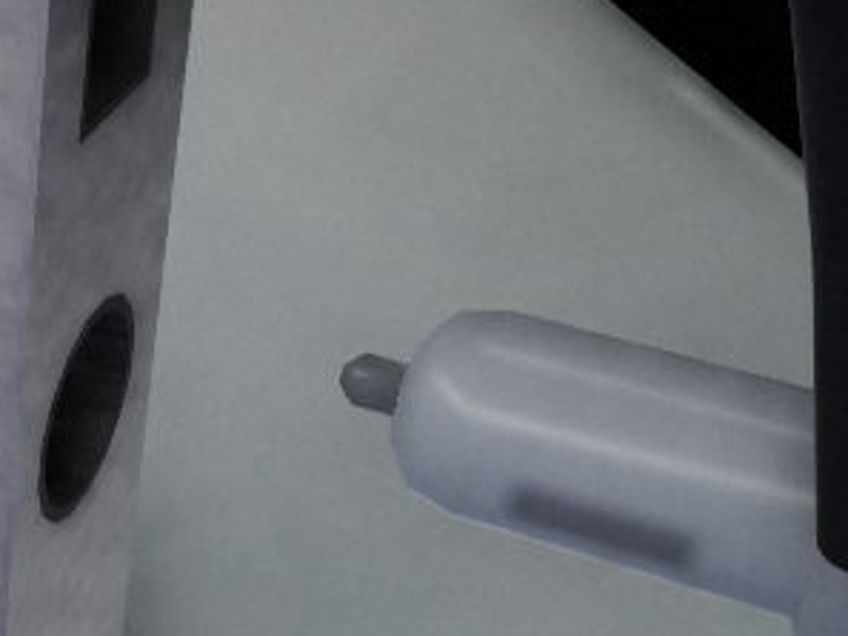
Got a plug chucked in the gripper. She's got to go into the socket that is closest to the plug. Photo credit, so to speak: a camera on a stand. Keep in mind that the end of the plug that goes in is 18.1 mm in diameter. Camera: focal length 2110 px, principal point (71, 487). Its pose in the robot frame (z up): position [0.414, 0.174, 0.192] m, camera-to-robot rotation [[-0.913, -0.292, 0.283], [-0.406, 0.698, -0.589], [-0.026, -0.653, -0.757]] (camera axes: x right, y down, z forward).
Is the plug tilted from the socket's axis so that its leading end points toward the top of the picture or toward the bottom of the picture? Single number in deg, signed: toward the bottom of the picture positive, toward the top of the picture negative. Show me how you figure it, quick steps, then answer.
Leading end at (343, 374)
30 mm back along its center line: (685, 471)
If it were straight, that would be at (684, 473)
The difference has a component of 2.2 px toward the top of the picture
At about 12.01 px/mm, that's 2.2 / 12.01 = 0.2 mm
Its rear end leans asin(0.2 / 30) = 0° that way
Answer: 0

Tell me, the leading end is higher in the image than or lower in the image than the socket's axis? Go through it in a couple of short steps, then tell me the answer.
Leading end at (343, 374), socket at (87, 408)
Gap along the axis ≈ 22.2 mm
Pushed straight in, it lands at (110, 306)
Its miss has a component of 104.6 px toward the top of the picture
Scale that way ≈ 10.97 px/mm
Offset = 104.6 / 10.97 = 9.5 mm
Answer: Higher

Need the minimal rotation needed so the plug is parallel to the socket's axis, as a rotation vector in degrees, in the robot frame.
[0, 0, 0]

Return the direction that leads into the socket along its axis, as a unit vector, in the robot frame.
[1.00, 0.00, 0.00]

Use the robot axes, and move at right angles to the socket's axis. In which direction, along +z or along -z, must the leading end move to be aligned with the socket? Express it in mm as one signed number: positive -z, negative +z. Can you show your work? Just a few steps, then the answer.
Move toward the bottom of the picture ≈ 9.5 mm, along [0.00, 0.75, -0.66]
Move to the far side ≈ 2.5 mm, along [0.00, -0.66, -0.75]
z: 9.5 × -0.66 + 2.5 × -0.75 = -8.1 mm
Answer: +8.1

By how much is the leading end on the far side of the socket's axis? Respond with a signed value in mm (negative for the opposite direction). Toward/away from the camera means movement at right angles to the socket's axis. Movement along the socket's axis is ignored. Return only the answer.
-2.5

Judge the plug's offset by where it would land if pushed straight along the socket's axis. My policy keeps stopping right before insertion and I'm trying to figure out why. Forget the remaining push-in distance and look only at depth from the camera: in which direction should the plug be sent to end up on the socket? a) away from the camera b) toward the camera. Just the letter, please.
a

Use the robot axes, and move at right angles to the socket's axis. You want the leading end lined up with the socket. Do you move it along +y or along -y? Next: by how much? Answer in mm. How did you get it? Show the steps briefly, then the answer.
Move toward the bottom of the picture ≈ 9.5 mm, along [0.00, 0.75, -0.66]
Move to the far side ≈ 2.5 mm, along [0.00, -0.66, -0.75]
y: 9.5 × 0.75 + 2.5 × -0.66 = 5.5 mm
Answer: 5.5 mm +y
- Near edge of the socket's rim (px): (56, 402)
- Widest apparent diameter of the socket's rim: 206 px
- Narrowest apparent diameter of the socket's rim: 59 px
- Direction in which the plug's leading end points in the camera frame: [-0.92, -0.29, 0.28]
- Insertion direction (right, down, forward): [-0.91, -0.29, 0.28]
